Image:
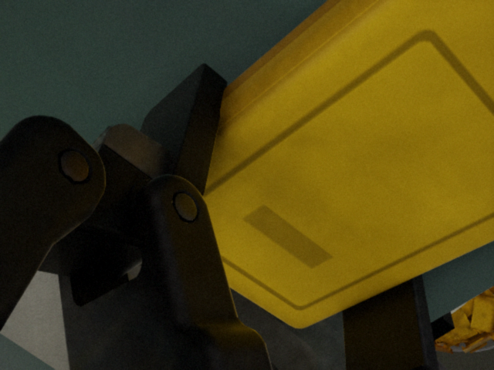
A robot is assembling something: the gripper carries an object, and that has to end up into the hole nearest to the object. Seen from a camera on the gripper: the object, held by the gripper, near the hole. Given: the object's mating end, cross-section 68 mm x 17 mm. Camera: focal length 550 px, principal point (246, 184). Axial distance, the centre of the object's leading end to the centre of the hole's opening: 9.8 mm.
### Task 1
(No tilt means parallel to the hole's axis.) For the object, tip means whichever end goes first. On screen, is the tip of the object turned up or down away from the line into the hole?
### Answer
up

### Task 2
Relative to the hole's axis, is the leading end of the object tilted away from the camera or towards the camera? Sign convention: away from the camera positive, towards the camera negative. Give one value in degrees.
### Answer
5

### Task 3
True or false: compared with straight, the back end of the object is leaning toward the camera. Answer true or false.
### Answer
true

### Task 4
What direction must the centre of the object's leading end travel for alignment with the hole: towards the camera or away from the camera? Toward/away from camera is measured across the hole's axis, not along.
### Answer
away

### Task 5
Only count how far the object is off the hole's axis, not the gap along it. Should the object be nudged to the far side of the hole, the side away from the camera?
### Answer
Yes

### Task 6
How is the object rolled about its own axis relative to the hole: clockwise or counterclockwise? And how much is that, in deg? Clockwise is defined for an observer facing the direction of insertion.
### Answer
12° counterclockwise
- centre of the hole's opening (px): (224, 309)
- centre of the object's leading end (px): (214, 259)
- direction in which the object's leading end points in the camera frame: [-0.69, 0.48, 0.53]
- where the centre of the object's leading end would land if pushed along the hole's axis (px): (193, 278)
